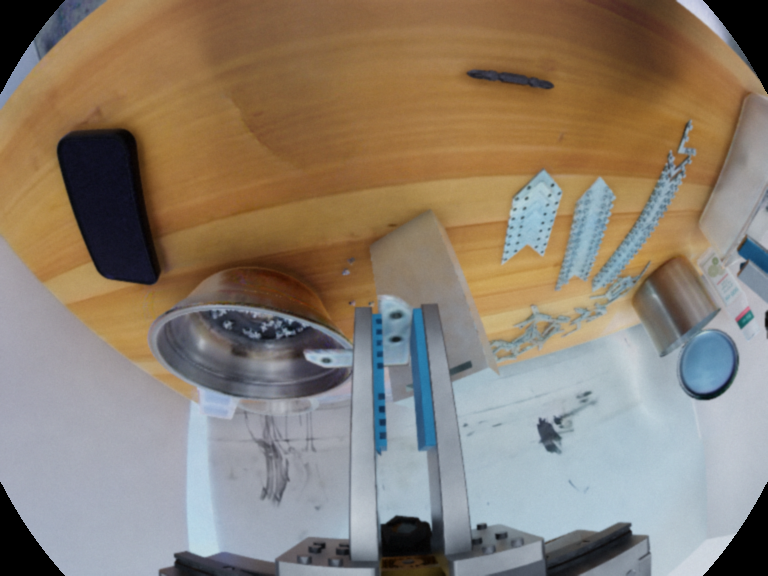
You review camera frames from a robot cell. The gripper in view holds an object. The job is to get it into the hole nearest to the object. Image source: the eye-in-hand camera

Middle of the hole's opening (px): x=437, y=377
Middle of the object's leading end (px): x=409, y=364
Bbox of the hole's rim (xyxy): [405, 360, 472, 392]
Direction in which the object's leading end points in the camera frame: [0.72, 0.47, 0.52]
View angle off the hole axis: 28°
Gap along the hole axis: 33.6 mm
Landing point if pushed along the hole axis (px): x=440, y=379
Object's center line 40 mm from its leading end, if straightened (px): x=352, y=334
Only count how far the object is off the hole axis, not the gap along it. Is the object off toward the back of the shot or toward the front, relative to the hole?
Toward the front
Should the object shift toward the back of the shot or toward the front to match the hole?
Toward the back
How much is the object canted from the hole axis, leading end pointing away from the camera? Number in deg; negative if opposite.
-13
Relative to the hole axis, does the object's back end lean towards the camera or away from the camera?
Away
